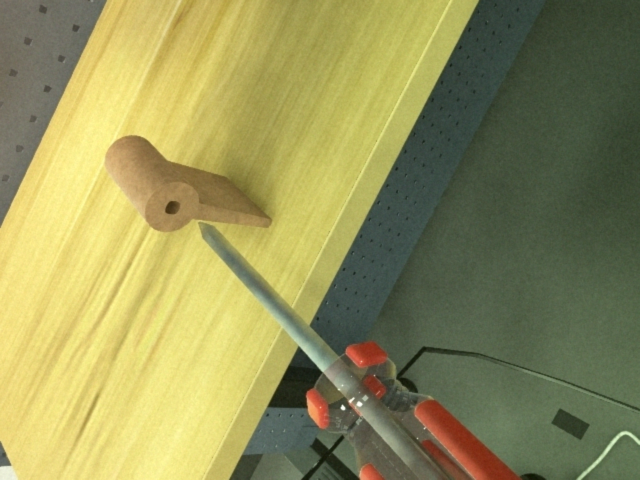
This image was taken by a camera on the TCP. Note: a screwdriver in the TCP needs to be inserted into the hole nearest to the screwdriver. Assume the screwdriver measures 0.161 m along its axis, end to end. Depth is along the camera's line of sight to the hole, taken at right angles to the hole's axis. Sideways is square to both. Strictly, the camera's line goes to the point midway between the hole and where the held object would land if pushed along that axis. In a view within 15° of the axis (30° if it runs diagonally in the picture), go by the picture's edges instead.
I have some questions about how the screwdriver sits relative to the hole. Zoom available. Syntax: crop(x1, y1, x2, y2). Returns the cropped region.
crop(150, 160, 270, 280)
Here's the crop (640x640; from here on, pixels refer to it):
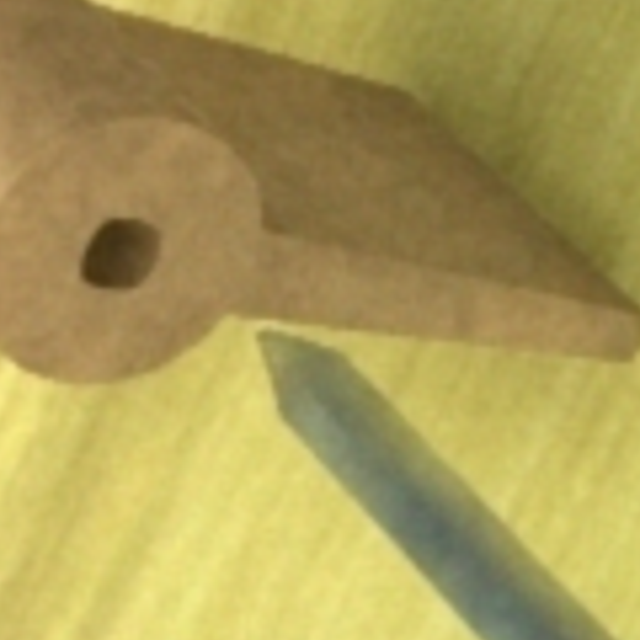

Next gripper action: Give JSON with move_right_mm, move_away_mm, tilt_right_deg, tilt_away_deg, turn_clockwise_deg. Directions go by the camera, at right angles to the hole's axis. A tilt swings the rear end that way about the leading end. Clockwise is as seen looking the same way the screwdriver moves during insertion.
{"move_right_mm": -3.6, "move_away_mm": 2.4, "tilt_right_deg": 0, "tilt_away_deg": 0, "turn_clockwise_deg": 0}

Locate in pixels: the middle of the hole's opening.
(121, 254)

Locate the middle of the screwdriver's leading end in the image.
(266, 336)

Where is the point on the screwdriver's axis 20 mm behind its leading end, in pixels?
(415, 498)

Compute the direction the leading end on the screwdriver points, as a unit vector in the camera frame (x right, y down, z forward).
[-0.59, -0.51, 0.63]

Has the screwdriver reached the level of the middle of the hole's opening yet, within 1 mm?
No

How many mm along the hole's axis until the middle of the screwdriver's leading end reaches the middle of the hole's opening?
19 mm

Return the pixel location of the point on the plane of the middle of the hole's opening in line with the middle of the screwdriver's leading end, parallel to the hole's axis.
(143, 200)

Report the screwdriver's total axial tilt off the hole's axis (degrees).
0.5
